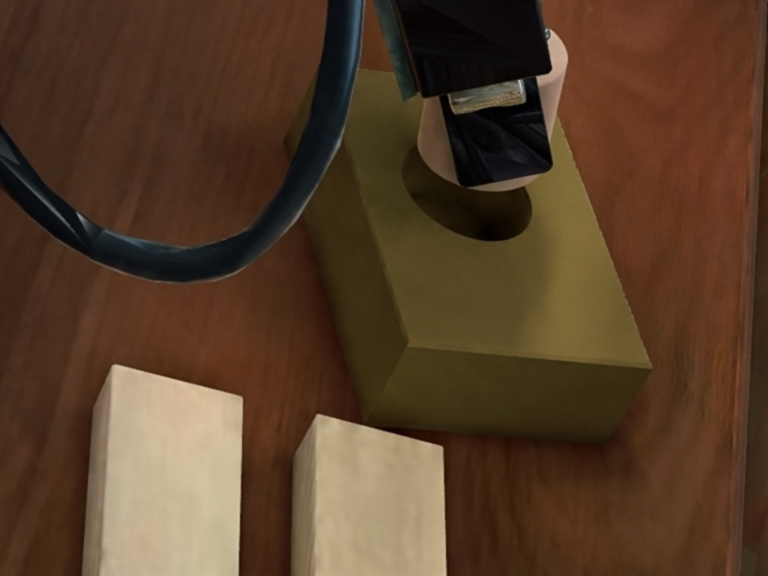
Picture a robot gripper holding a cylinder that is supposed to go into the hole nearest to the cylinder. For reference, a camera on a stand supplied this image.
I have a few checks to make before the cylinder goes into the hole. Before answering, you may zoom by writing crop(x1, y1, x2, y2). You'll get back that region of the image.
crop(350, 20, 610, 280)
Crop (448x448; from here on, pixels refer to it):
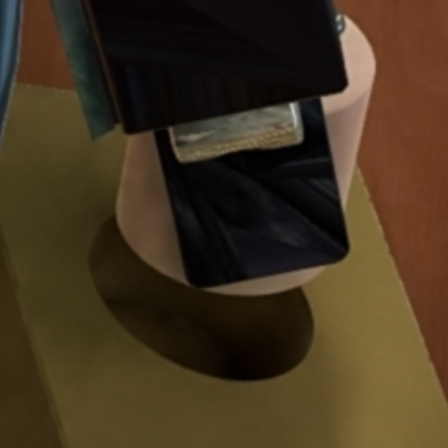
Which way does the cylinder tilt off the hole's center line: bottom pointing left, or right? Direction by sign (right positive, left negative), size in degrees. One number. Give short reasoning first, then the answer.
Bottom at (225, 226)
10 mm back along its center line: (237, 165)
If it were straight, that would be at (255, 170)
The difference has a component of 17.9 px left
At about 7.81 px/mm, that's 17.9 / 7.81 = 2.3 mm
Its upper end leans asin(2.3 / 10) = 13° that way, so its bottom points right
=> 13
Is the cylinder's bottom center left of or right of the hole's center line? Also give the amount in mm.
1.3 mm left
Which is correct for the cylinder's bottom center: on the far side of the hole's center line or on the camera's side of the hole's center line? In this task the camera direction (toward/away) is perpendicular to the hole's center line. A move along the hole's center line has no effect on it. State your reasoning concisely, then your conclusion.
Bottom at (225, 226), hole at (201, 292)
Gap along the axis ≈ 10.4 mm
Pushed straight in, it lands at (195, 283)
Its miss has a component of 5.3 px away from the camera
Scale that way ≈ 4.64 px/mm
Offset = 5.3 / 4.64 = 1.1 mm
=> Far side
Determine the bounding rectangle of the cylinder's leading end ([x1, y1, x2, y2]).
[115, 157, 335, 297]
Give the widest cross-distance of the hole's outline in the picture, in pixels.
244
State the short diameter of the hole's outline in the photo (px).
147
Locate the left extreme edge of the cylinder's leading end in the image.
(120, 193)
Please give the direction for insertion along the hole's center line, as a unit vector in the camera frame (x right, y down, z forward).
[-0.36, 0.68, 0.64]
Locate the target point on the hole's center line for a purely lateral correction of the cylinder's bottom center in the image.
(231, 235)
